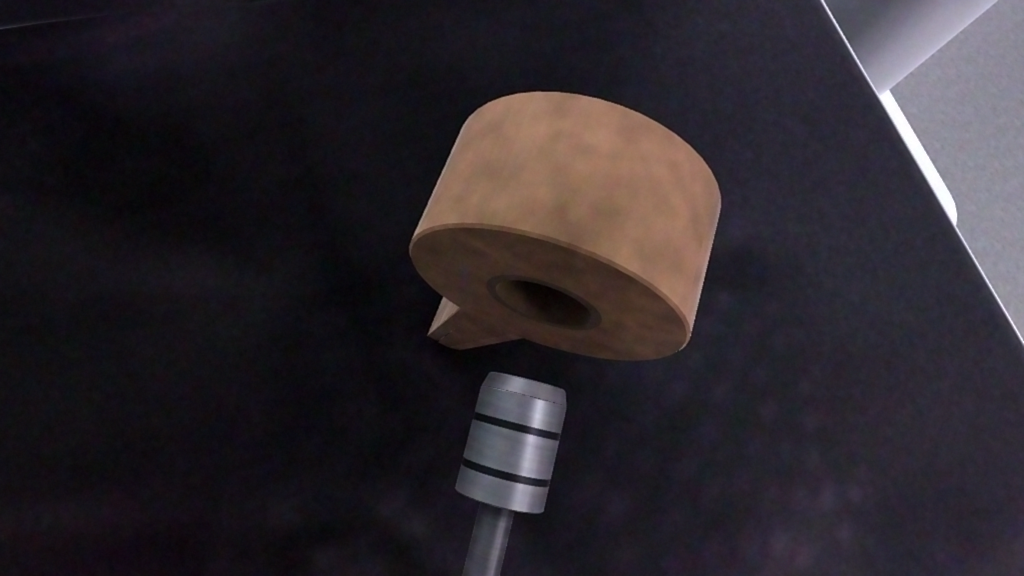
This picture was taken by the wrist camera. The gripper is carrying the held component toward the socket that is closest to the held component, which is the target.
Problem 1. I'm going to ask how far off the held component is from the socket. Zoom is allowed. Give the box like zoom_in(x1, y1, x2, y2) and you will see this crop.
zoom_in(260, 146, 690, 576)
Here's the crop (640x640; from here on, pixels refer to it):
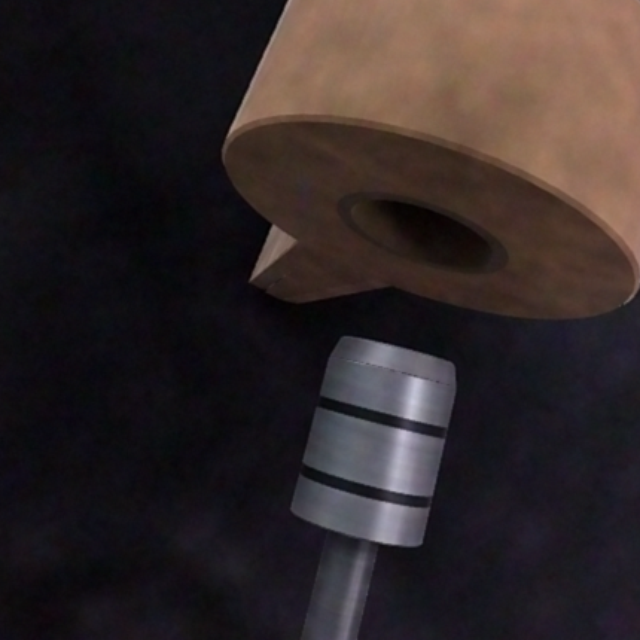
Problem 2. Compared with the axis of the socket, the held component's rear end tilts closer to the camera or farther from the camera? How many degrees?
9 deg farther
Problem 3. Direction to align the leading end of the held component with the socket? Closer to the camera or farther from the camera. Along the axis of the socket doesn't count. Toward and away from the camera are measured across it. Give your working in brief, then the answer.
Leading end at (397, 350), socket at (421, 235)
Gap along the axis ≈ 15.3 mm
Pushed straight in, it lands at (431, 251)
Its miss has a component of 11.9 px farther from the camera
Scale that way ≈ 2.32 px/mm
Offset = 11.9 / 2.32 = 5.1 mm
Answer: closer
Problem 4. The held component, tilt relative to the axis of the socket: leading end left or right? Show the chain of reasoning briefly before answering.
Leading end at (397, 350)
30 mm back along its center line: (344, 573)
If it were straight, that would be at (323, 572)
The difference has a component of 21.0 px right
At about 7.77 px/mm, that's 21.0 / 7.77 = 2.7 mm
Its rear end leans asin(2.7 / 30) = 5° that way, so its leading end points left
Answer: left
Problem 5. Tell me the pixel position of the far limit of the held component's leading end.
(395, 352)
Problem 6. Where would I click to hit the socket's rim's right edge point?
(492, 259)
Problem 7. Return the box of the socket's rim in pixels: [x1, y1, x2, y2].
[350, 199, 493, 267]
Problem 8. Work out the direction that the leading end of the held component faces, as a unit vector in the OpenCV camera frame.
[0.24, -0.95, 0.20]
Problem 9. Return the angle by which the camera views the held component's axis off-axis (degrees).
87
